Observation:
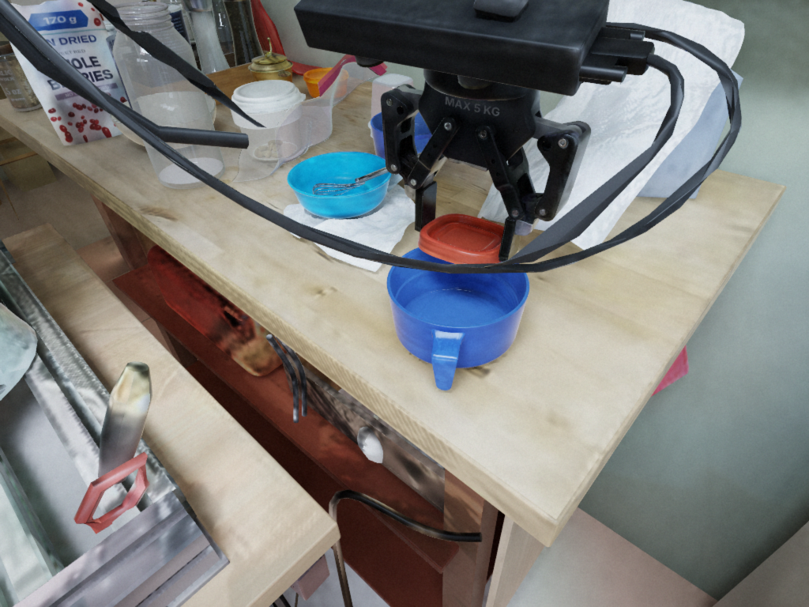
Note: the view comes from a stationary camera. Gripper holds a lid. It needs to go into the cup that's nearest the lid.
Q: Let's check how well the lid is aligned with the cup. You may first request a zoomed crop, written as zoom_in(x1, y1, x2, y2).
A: zoom_in(350, 170, 580, 400)
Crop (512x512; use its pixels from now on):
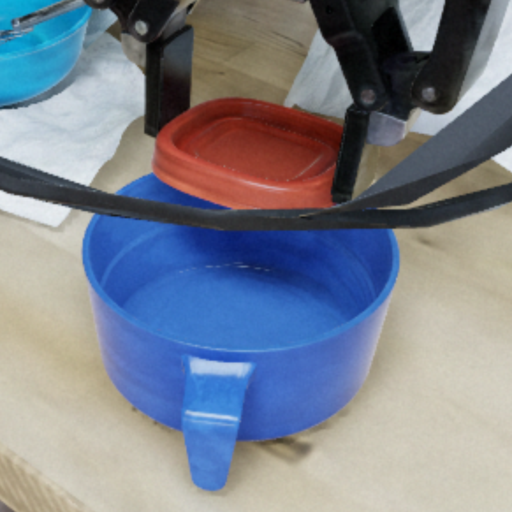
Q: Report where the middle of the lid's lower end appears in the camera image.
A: (258, 169)
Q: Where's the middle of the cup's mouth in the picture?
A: (238, 243)
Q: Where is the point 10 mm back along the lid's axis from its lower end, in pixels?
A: (262, 144)
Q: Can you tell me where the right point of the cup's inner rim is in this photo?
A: (393, 250)
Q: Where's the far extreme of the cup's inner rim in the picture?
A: (243, 160)
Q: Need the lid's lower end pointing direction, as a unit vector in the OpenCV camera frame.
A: [-0.07, 0.83, 0.56]
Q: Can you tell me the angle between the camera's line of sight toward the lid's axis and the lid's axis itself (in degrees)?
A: 64
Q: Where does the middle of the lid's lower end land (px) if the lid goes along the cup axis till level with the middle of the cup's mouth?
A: (257, 190)
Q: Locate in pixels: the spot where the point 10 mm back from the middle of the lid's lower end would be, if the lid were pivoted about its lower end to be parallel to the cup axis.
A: (260, 145)
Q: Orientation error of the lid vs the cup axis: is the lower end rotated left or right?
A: Left
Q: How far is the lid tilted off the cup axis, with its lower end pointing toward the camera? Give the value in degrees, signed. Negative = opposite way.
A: +7
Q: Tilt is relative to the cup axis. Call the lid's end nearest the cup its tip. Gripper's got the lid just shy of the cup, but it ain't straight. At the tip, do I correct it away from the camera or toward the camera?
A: Away
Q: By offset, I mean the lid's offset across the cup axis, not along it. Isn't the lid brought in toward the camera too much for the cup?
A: No
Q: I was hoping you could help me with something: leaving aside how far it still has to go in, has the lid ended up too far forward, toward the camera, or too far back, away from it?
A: back
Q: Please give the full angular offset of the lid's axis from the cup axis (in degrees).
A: 9
